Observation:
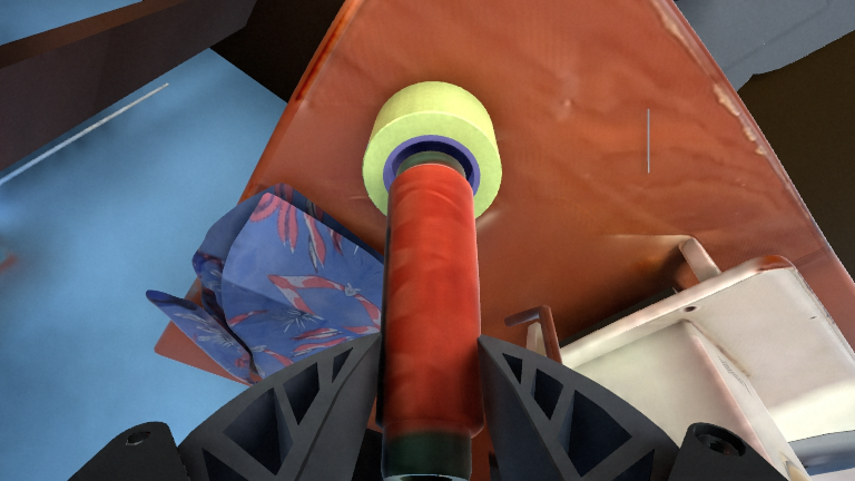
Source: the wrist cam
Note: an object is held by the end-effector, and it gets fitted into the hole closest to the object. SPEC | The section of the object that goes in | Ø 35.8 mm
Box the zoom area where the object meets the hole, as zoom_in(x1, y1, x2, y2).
zoom_in(230, 30, 660, 460)
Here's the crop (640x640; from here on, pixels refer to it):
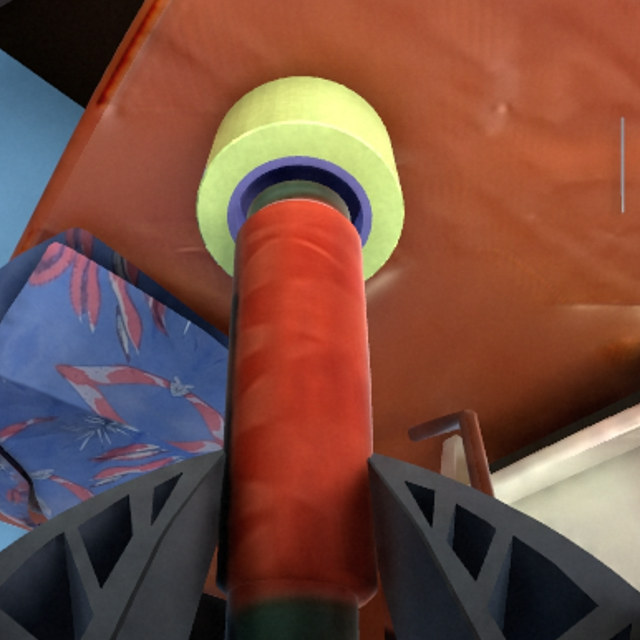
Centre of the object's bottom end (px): (298, 223)
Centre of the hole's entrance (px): (299, 222)
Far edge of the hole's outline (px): (297, 272)
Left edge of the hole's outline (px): (236, 219)
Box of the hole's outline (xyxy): [236, 165, 363, 271]
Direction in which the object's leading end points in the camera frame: [0.02, -0.76, 0.65]
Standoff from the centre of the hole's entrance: 4.0 mm
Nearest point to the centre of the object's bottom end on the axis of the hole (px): (299, 229)

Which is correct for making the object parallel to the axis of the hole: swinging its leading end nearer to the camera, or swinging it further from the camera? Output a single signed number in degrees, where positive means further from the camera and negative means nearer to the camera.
+7.4

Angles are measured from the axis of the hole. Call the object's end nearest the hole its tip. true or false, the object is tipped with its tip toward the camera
true

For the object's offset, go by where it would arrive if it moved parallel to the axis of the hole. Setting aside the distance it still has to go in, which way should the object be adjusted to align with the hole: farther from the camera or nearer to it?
Farther

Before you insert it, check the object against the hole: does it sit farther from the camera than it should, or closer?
Closer

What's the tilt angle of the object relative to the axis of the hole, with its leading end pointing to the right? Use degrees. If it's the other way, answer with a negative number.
-1.0

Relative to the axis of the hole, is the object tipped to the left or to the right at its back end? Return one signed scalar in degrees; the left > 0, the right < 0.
-1.0
